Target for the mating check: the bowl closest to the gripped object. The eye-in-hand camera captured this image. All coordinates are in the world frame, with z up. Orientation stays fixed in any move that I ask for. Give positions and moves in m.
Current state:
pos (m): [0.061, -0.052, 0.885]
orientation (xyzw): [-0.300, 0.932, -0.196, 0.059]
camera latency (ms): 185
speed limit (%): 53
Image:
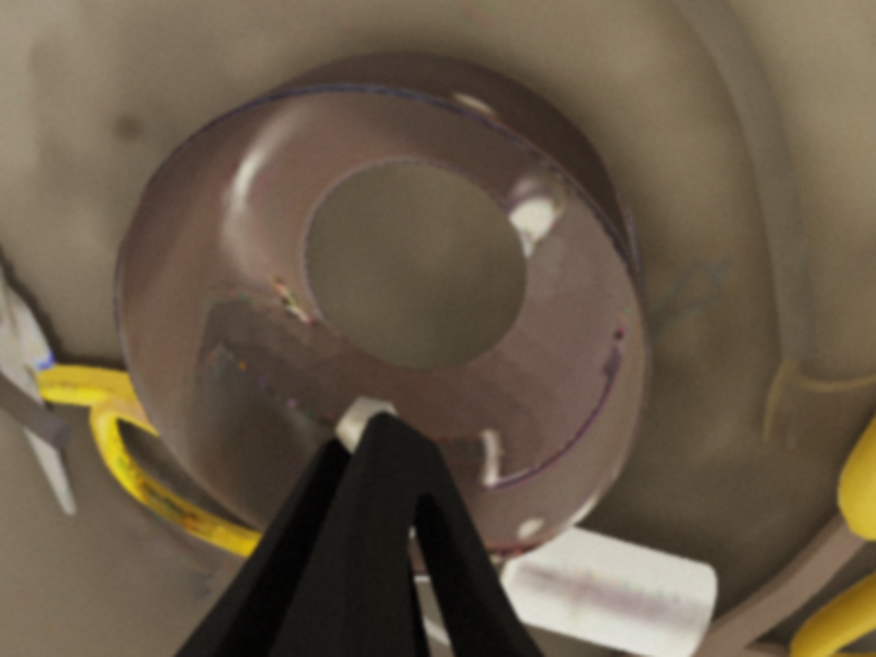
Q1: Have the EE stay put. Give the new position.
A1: [0.061, -0.052, 0.885]
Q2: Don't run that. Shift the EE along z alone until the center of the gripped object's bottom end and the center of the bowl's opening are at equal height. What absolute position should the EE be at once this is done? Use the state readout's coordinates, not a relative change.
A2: [0.061, -0.052, 0.873]
